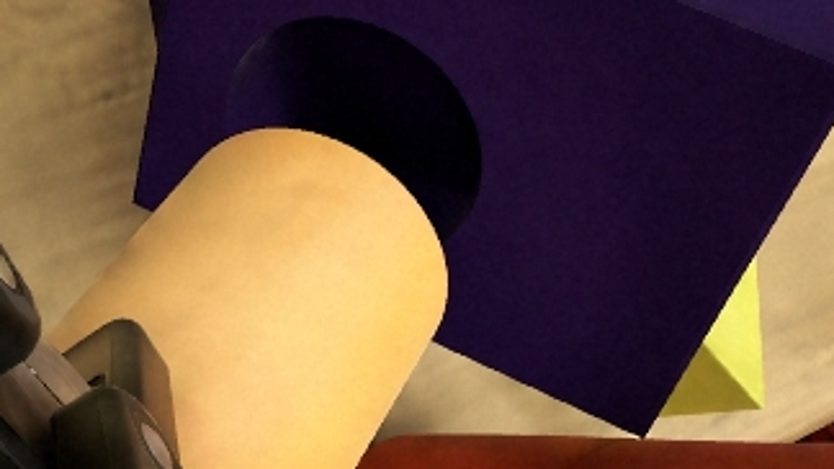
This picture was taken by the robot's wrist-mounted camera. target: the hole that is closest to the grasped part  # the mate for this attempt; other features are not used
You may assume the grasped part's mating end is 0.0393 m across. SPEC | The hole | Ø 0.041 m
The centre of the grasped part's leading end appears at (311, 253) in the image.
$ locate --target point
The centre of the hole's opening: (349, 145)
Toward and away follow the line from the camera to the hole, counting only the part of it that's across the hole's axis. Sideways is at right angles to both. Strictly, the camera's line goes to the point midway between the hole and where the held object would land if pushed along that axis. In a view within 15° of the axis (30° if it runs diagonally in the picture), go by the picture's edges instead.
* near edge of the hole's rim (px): (416, 46)
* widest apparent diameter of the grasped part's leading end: 290 px
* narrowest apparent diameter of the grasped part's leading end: 213 px
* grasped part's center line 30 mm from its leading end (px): (210, 393)
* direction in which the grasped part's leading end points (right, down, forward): [0.46, -0.61, 0.65]
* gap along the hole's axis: 27.0 mm
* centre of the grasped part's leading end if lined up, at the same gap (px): (274, 249)
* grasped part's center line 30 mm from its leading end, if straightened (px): (213, 395)
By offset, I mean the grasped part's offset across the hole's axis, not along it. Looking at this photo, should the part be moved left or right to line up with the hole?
It should be moved left.
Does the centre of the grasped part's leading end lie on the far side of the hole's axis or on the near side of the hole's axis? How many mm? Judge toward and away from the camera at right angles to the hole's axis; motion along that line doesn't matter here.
near side, 3.3 mm
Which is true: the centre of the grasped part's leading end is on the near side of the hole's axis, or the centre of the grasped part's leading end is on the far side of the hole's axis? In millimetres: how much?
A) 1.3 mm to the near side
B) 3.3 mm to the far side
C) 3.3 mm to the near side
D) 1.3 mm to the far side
C
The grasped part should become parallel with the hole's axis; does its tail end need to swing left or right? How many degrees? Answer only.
right, 1°
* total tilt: 1°
